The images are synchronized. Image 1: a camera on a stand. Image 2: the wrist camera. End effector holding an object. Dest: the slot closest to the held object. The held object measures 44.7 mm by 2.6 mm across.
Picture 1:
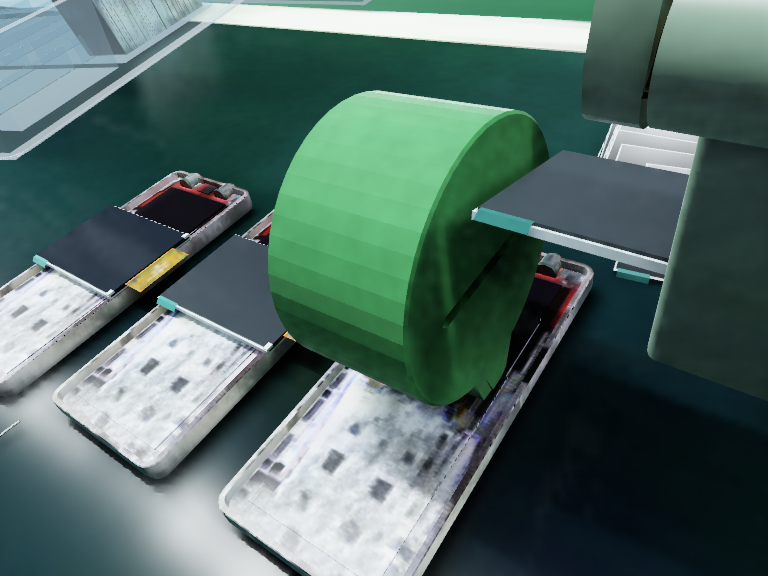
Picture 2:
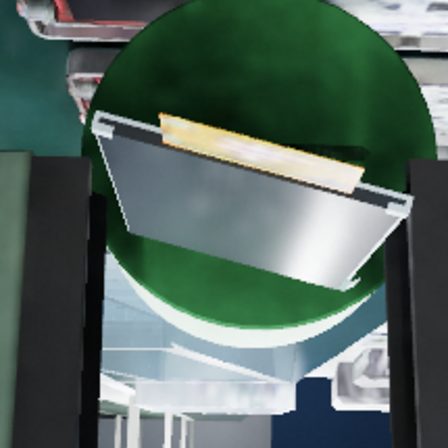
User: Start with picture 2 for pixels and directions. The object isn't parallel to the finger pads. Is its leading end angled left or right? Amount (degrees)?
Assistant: 0 deg
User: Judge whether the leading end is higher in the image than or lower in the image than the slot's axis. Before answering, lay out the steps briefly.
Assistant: Leading end at (240, 257), slot at (260, 150)
Gap along the axis ≈ 5.9 mm
Pushed straight in, it lands at (239, 263)
Its miss has a component of 112.4 px toward the bottom of the picture
Scale that way ≈ 4.81 px/mm
Offset = 112.4 / 4.81 = 23.4 mm
Answer: lower
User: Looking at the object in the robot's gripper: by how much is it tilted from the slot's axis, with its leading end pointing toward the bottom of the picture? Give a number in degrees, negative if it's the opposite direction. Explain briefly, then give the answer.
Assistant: Leading end at (240, 257)
50 mm back along its center line: (250, 186)
If it were straight, that would be at (247, 191)
The difference has a component of 5.0 px toward the top of the picture
At about 6.9 px/mm, that's 5.0 / 6.9 = 0.7 mm
Its tail end leans asin(0.7 / 50) = 1° that way, so its leading end points toward the bottom of the picture
Answer: 1
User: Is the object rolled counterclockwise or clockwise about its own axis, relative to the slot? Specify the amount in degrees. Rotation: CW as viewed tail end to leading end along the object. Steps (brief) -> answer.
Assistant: Across its leading end, its midline runs from (129, 227) to (352, 288)
Matched to the slot, that would run from (124, 254) to (355, 260)
So it's rolled about 14° clockwise
Answer: 14 deg clockwise
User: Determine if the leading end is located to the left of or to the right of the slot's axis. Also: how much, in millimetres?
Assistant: 4.1 mm left
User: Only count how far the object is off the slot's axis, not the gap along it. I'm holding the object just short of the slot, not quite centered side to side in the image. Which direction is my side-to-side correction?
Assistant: Rightward.
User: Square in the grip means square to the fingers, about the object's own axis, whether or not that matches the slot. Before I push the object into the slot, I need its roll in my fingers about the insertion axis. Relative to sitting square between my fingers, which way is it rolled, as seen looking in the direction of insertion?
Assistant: Clockwise
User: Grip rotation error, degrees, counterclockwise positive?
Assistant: -15°
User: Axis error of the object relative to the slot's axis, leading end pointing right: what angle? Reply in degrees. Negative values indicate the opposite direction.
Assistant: 0
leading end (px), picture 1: (518, 181)
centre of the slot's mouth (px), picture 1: (490, 266)
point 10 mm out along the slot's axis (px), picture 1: (528, 277)
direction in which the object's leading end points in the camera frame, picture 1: [-0.80, -0.30, 0.51]
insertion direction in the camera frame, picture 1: [-0.81, -0.29, 0.52]
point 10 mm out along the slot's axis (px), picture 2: (262, 135)
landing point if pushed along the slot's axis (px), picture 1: (493, 176)
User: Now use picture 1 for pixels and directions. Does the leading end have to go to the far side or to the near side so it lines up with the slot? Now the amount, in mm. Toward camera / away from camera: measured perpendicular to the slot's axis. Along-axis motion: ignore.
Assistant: 12.5 mm to the far side
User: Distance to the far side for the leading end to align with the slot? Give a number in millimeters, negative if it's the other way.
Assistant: 12.5
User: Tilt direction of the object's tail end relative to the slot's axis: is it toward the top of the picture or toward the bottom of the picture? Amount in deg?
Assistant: 1 deg down
